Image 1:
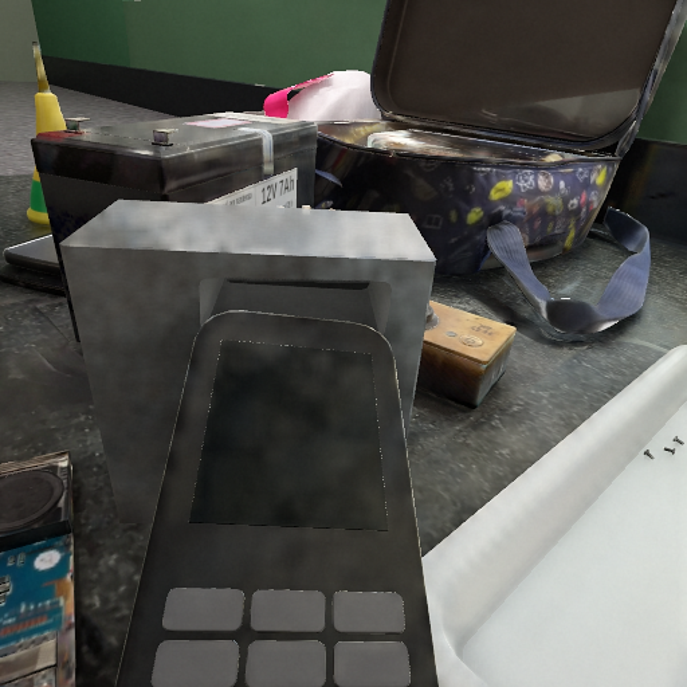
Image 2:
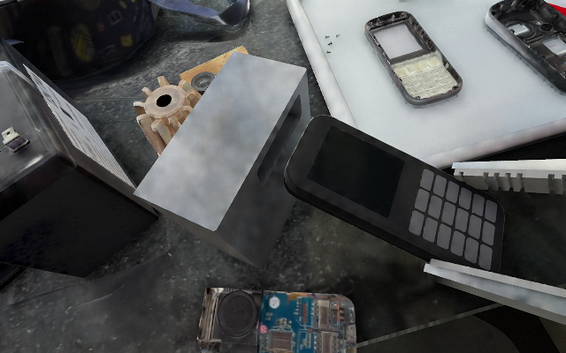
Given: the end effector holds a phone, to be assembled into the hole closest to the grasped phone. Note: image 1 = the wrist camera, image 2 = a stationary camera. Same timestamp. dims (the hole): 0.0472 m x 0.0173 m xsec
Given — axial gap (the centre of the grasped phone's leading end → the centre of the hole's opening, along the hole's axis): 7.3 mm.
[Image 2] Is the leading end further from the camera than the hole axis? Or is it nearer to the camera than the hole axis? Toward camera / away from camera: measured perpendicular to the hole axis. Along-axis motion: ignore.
further

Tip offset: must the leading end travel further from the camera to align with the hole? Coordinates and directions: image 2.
no

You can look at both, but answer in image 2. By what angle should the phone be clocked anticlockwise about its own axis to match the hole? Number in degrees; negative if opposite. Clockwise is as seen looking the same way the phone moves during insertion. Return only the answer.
7

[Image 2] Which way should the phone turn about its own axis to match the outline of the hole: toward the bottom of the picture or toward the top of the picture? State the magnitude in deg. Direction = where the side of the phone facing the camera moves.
7 degrees down

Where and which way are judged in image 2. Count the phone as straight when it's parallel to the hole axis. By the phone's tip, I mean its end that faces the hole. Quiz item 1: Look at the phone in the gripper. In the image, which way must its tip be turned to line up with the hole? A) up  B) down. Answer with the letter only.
B

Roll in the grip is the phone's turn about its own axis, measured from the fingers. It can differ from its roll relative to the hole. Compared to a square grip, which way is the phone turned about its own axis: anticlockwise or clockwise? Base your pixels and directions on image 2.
clockwise

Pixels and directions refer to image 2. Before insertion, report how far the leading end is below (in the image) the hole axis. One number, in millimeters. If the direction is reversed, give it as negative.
1.1

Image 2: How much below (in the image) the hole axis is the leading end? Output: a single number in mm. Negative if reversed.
1.1

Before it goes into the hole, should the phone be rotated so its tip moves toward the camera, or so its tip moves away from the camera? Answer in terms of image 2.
It should be rotated so its tip moves away from the camera.

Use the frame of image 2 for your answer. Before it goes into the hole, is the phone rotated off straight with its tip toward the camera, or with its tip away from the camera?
It's rotated with its tip toward the camera.
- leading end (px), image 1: (296, 334)
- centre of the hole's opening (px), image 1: (295, 309)
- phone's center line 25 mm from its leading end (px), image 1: (292, 420)
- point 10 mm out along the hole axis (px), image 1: (294, 327)
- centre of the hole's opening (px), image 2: (281, 139)
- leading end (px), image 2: (296, 147)
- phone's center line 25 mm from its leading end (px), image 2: (342, 169)
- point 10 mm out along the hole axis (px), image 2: (300, 146)
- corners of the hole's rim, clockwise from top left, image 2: (299, 92), (302, 114), (263, 188), (255, 172)
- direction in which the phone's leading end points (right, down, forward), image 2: [-0.90, -0.44, 0.03]
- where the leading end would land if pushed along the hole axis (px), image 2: (282, 142)
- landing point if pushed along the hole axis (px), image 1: (296, 320)
